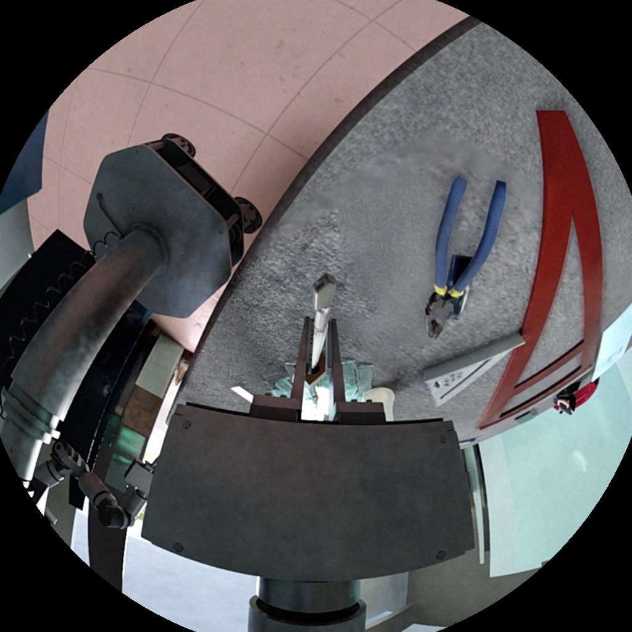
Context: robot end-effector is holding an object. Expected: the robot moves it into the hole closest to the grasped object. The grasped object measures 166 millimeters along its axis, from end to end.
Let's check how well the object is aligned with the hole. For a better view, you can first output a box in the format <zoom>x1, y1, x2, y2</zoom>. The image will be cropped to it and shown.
<zoom>260, 320, 360, 420</zoom>
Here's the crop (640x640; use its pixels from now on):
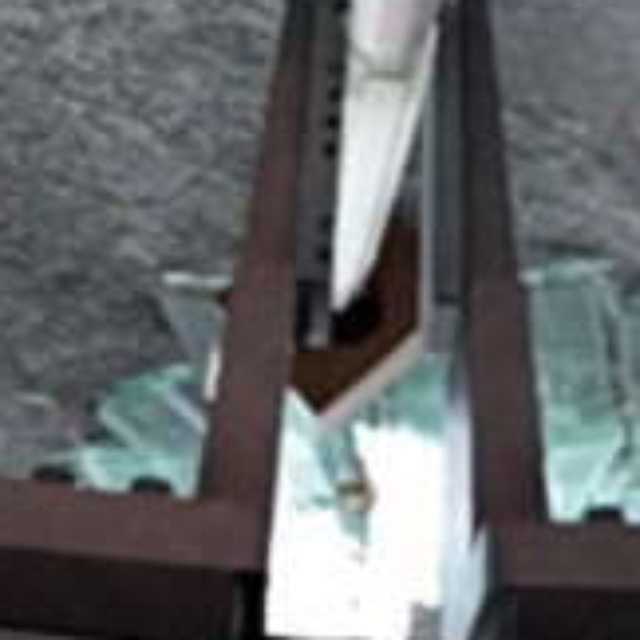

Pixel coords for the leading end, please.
[334, 292]

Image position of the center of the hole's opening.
[342, 304]

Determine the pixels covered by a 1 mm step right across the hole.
5.5

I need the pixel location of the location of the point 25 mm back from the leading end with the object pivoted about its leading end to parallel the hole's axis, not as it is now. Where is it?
[328, 268]

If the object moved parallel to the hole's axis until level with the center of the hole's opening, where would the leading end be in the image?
[334, 293]

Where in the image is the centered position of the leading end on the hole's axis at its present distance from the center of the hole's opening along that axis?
[342, 303]

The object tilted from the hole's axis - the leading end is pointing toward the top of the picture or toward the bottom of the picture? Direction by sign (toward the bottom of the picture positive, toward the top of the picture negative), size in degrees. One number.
6

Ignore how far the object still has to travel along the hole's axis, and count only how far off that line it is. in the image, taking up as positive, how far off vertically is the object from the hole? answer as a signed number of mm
+2.1 mm

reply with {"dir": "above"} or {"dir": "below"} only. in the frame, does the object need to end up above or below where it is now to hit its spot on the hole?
{"dir": "below"}

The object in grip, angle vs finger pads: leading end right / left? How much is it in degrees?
Left, 1°

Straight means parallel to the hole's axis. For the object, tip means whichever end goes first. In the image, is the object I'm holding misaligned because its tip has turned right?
No
